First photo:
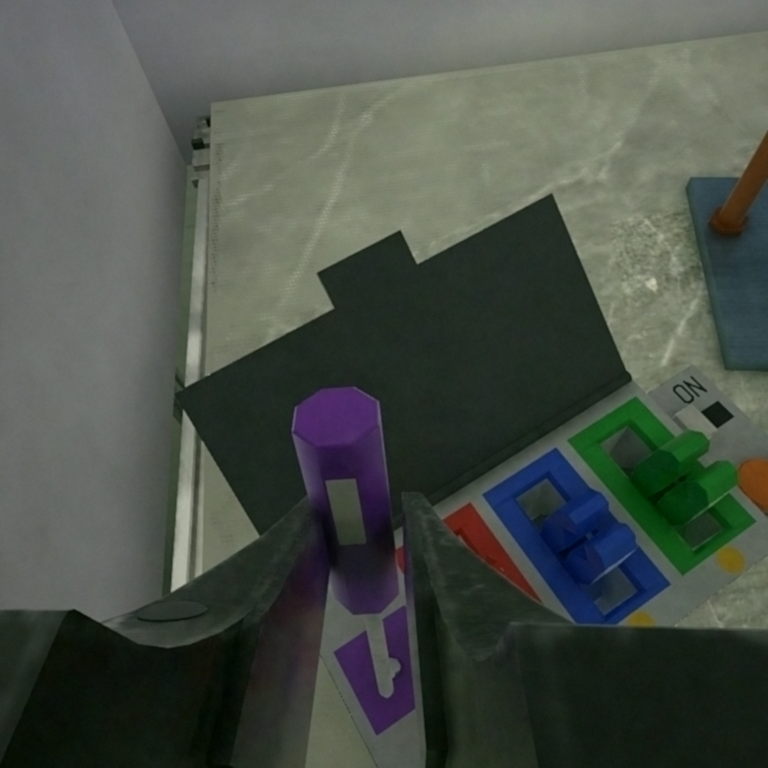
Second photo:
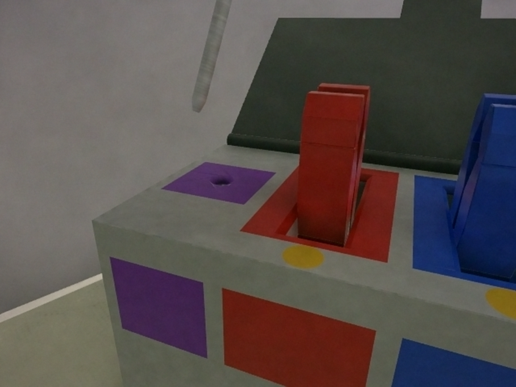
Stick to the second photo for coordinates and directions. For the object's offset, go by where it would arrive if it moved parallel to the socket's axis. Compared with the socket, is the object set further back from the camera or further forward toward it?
Further forward
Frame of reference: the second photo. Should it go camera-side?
No.
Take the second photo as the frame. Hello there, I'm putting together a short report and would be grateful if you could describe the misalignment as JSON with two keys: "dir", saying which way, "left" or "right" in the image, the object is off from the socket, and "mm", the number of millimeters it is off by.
{"dir": "left", "mm": 9}
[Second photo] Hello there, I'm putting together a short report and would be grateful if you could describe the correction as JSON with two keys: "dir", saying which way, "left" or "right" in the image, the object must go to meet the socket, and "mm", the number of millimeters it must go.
{"dir": "right", "mm": 9}
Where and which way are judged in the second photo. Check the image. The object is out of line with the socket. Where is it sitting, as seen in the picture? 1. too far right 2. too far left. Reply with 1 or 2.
2
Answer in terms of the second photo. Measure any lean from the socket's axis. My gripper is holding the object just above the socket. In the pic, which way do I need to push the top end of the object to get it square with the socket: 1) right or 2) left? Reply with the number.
2
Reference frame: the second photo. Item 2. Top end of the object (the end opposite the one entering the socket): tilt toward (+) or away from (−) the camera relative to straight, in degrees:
-11°
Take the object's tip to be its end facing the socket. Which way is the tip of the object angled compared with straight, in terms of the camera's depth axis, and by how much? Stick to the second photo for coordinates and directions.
Toward the camera, 11°
